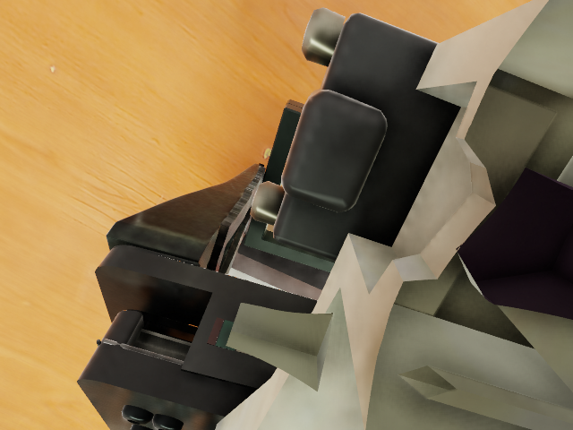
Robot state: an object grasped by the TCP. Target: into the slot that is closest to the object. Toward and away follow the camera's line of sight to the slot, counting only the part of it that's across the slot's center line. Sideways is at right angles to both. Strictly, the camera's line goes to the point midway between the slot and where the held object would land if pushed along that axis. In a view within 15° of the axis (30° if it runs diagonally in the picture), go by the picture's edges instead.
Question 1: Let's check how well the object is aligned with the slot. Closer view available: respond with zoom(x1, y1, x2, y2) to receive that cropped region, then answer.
zoom(160, 110, 430, 380)
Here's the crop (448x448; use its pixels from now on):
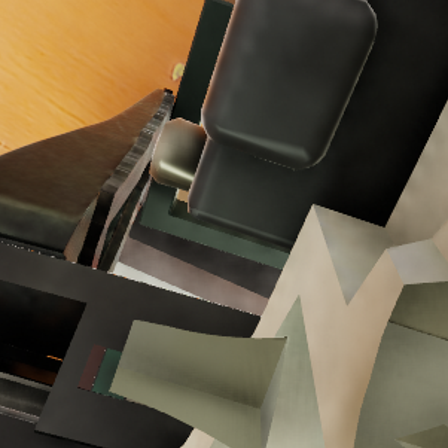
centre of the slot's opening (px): (236, 264)

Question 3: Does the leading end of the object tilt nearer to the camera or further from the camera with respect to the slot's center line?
nearer

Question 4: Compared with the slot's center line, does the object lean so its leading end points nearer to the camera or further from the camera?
nearer
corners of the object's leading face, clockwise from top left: (148, 198), (355, 265), (359, 296), (137, 225)

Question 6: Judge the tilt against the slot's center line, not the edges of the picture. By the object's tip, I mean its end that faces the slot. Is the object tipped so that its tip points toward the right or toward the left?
Its tip points toward the right.

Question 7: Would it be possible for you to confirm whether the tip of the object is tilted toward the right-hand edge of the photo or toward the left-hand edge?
It is tilted toward the right-hand edge.
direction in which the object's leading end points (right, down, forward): [-0.29, 0.78, 0.56]
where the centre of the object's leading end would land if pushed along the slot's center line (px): (235, 264)
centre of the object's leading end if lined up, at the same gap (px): (252, 245)
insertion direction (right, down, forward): [-0.40, 0.62, 0.67]
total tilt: 13°
